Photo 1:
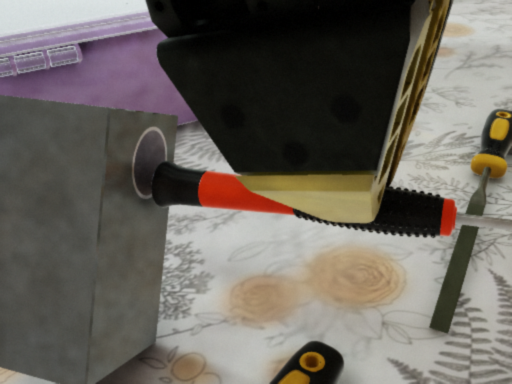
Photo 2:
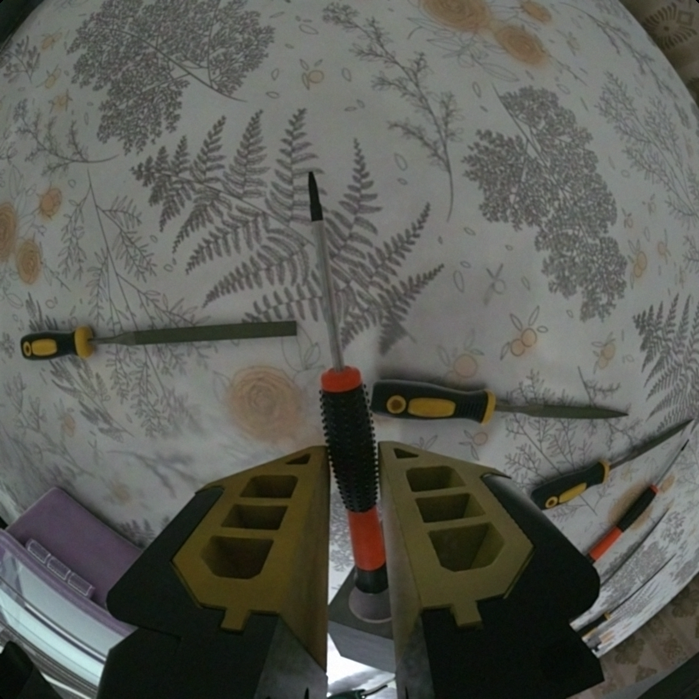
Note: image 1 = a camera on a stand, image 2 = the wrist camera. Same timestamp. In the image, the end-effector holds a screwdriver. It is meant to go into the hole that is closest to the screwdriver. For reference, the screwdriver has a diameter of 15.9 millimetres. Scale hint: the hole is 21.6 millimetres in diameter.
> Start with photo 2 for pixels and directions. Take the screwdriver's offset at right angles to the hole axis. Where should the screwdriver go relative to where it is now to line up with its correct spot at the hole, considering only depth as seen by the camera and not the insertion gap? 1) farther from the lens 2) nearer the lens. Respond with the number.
2
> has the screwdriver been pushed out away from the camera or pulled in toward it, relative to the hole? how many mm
pushed out away from the camera, 8.5 mm
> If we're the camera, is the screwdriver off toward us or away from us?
away from us
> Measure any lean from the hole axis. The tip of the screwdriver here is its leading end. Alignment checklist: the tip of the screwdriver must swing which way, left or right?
right
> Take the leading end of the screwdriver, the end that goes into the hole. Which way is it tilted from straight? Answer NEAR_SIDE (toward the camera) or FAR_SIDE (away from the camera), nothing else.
FAR_SIDE
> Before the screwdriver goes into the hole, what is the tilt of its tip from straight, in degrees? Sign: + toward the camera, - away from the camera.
-4°
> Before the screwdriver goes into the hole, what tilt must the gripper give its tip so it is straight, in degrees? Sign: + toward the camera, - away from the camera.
+4°
